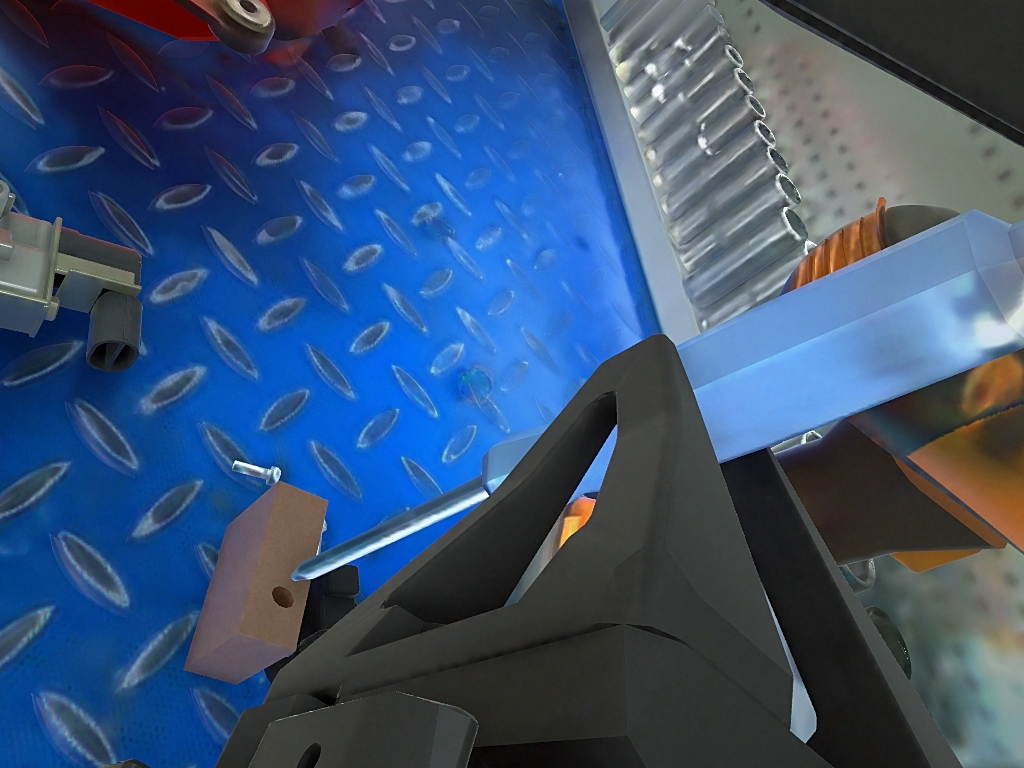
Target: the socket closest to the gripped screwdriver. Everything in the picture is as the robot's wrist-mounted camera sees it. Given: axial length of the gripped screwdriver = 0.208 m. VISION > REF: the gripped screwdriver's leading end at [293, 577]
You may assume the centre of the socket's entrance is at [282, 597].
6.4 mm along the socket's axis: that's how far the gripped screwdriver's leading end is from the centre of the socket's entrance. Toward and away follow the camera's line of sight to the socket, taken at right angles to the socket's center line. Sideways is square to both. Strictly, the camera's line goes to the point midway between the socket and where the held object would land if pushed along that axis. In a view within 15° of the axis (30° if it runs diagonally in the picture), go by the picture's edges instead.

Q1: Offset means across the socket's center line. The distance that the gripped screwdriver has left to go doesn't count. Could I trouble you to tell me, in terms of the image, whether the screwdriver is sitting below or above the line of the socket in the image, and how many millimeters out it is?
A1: Above, 3.0 mm

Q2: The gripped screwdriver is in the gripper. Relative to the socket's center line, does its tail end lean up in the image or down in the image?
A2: Down

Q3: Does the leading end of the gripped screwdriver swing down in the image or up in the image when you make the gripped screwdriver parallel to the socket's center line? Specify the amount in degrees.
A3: Down, 6°

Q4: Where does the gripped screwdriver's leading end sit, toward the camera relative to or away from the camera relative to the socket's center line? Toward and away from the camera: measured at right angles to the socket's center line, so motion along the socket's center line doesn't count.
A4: Away

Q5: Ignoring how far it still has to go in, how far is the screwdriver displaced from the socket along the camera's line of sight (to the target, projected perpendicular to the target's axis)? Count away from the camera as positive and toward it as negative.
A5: +2.5 mm
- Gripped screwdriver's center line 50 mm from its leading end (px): [392, 535]
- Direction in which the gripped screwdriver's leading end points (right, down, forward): [-0.66, 0.36, 0.66]
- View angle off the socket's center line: 31°
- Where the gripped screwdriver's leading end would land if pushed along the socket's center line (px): [283, 584]
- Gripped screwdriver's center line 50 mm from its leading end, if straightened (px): [385, 513]
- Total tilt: 7°
